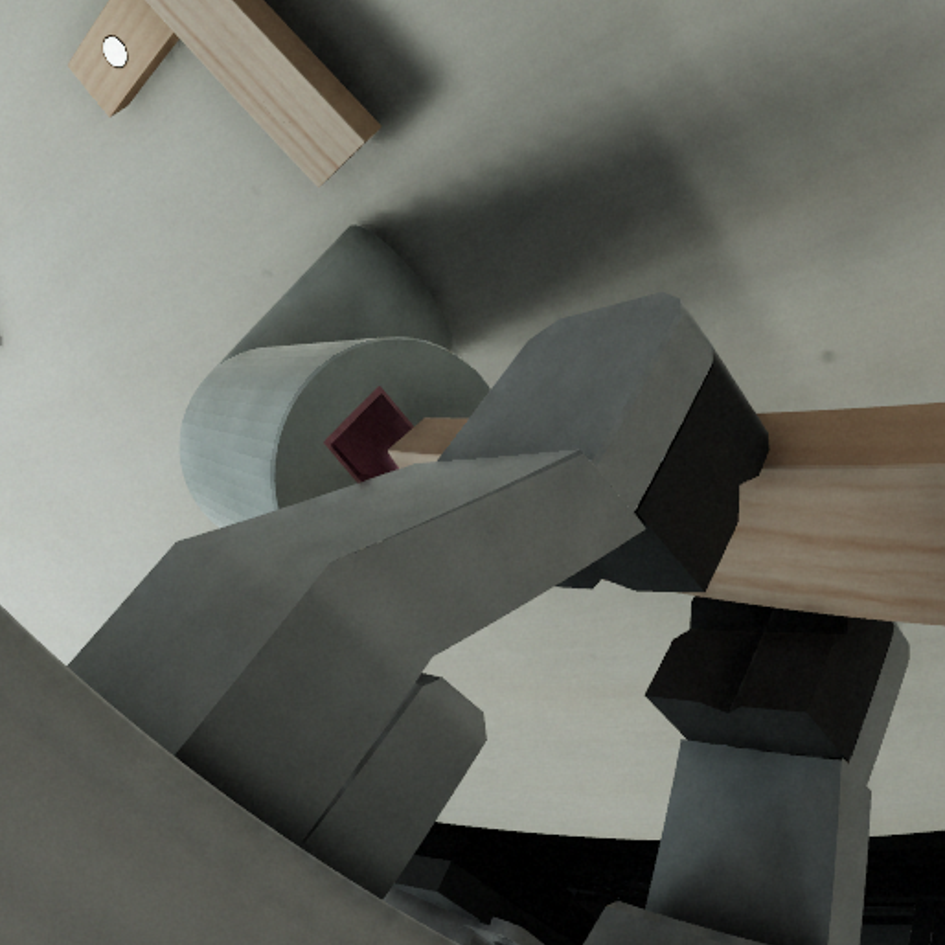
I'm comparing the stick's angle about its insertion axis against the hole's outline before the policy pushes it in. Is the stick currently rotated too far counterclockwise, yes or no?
No.
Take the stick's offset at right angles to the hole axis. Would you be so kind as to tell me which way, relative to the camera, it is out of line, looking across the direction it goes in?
Away from the camera
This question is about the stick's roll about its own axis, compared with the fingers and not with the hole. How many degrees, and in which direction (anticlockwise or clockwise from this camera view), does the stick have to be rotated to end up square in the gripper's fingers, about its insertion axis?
8°, anticlockwise
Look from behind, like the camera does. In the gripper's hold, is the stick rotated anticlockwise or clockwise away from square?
It's rotated clockwise by 8 degrees.
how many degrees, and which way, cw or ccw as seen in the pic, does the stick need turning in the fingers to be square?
8° ccw
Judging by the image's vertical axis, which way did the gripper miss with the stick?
Down
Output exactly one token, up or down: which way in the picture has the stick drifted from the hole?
down
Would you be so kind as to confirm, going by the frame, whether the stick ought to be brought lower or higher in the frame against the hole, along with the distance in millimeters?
Higher, 0.6 mm
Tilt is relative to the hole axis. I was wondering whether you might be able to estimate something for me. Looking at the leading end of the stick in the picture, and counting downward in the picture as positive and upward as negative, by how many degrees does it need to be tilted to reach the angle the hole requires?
-2°
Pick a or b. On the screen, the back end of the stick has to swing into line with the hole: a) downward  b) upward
a
